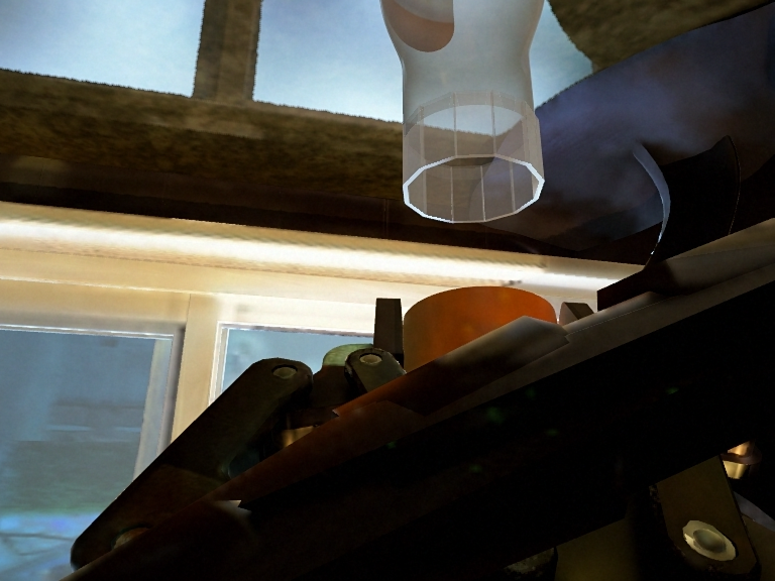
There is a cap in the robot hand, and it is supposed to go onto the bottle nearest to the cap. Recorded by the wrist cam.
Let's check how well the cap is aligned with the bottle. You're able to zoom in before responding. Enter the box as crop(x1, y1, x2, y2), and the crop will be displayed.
crop(280, 110, 590, 420)
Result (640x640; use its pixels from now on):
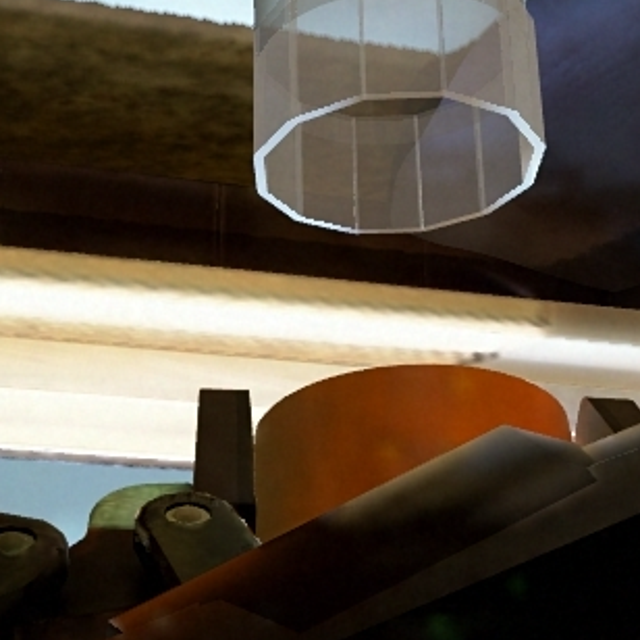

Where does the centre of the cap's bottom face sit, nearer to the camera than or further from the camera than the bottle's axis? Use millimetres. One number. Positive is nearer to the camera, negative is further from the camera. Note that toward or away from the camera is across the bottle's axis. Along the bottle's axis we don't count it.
-16.7

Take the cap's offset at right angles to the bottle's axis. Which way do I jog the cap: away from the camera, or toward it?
toward

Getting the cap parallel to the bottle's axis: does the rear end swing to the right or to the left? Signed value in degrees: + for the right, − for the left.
-1

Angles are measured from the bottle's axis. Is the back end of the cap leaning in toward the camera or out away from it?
toward

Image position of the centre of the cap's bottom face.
(408, 435)

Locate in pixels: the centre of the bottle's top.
(395, 170)

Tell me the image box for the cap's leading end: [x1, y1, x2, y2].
[255, 362, 567, 492]

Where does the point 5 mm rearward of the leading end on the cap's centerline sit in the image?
(410, 467)

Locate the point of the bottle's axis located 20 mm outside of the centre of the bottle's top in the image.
(401, 301)

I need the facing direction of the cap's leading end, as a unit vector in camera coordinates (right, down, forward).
[0.02, -0.89, 0.46]

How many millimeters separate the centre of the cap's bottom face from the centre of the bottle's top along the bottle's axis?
34.1 mm

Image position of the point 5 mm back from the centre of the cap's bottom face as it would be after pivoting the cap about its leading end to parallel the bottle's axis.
(410, 468)

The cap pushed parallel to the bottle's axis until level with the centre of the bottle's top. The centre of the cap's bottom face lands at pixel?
(399, 223)

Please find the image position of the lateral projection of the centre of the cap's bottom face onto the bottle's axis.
(405, 400)

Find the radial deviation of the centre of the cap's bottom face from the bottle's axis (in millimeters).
16.7
